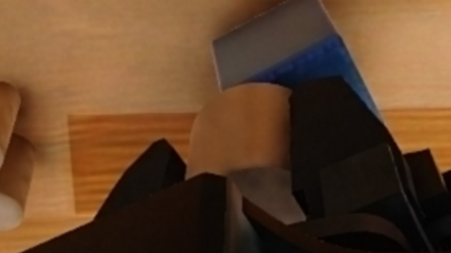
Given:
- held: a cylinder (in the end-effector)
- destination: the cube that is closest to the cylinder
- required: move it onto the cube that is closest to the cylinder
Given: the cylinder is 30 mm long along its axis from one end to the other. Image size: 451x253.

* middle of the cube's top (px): [310, 120]
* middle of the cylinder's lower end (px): [258, 140]
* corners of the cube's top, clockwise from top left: [218, 100], [340, 35], [394, 138], [283, 196]
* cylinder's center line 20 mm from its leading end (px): [259, 196]
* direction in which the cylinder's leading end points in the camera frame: [-0.08, -0.50, 0.86]
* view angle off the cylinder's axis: 33 degrees
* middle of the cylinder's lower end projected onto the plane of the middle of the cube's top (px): [257, 134]
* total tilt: 7 degrees
